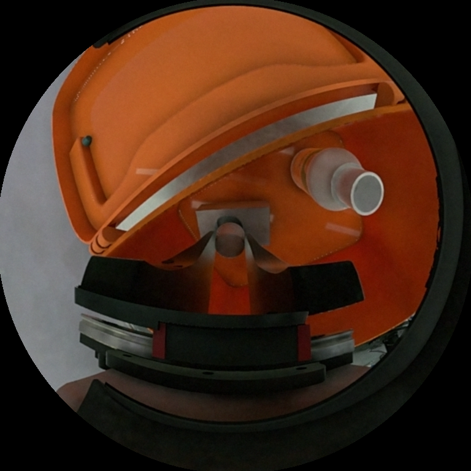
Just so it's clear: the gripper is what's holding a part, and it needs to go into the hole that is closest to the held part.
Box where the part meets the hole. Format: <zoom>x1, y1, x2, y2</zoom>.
<zoom>180, 170, 280, 270</zoom>
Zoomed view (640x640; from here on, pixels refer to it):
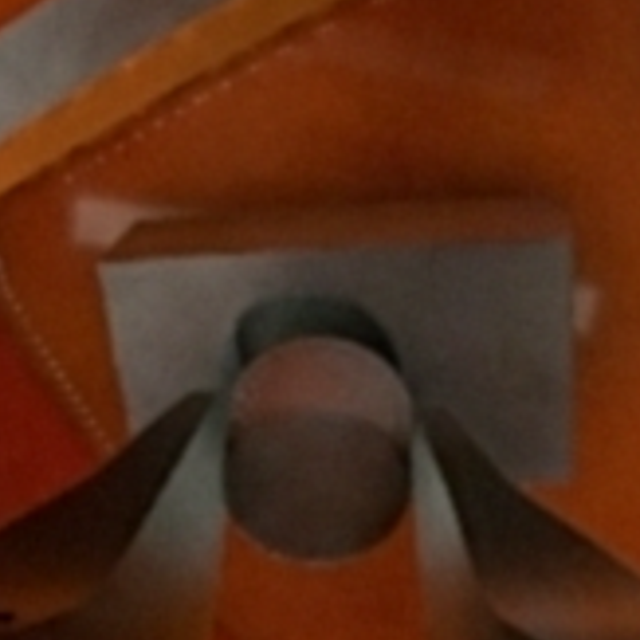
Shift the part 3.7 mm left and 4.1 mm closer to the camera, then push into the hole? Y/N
No. Swing the part's rear end 6° left, pivoting on its leading end. Then make that move, and slide it straight in.
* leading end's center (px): [320, 419]
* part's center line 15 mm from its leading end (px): [316, 470]
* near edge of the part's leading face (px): [345, 340]
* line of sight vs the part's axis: 30°
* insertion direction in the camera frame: [0.11, -0.48, 0.87]
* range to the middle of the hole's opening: 16.6 cm
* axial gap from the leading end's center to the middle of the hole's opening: 5.1 mm
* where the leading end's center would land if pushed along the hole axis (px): [324, 404]
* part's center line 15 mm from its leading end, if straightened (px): [305, 468]
